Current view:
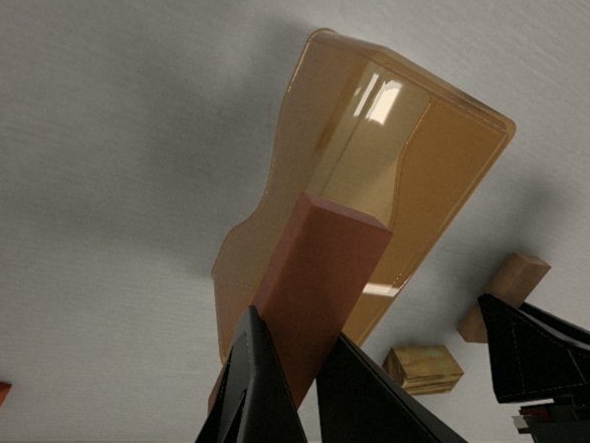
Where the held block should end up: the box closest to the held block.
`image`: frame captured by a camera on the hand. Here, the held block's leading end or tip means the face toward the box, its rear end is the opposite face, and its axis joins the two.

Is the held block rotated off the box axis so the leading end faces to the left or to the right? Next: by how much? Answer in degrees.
3 deg left

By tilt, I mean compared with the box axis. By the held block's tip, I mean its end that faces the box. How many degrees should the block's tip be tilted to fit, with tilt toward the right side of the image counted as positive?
3°

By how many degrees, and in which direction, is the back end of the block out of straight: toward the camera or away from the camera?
8°, toward the camera

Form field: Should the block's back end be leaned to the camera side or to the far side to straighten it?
The back end should be leaned 8° to the far side.
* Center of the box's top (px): (356, 266)
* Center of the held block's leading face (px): (286, 312)
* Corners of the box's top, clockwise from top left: (389, 64), (515, 135), (337, 379), (230, 370)
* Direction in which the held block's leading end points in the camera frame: [-0.22, -0.35, 0.91]
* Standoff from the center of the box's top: 14.0 mm
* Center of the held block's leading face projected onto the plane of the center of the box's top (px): (280, 285)
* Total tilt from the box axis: 8 deg
